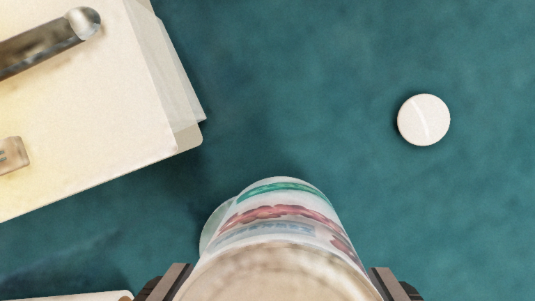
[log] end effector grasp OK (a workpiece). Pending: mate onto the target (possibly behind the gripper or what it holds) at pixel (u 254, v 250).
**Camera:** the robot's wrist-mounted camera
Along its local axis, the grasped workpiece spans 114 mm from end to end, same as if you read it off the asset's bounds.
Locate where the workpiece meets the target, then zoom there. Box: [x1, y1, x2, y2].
[80, 11, 370, 301]
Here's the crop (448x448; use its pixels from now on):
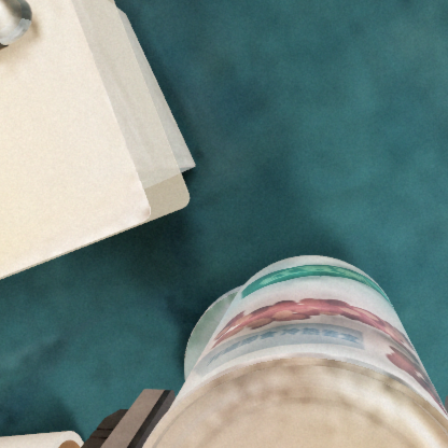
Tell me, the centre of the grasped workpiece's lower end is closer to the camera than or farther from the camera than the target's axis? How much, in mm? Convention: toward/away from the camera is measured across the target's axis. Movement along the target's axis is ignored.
15.6 mm closer
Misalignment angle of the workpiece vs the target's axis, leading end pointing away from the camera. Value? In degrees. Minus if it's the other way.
1
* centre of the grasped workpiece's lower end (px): [311, 344]
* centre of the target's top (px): [269, 370]
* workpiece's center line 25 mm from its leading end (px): [310, 367]
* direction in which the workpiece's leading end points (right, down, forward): [0.04, -0.09, 1.00]
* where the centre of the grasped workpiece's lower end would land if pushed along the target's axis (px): [311, 335]
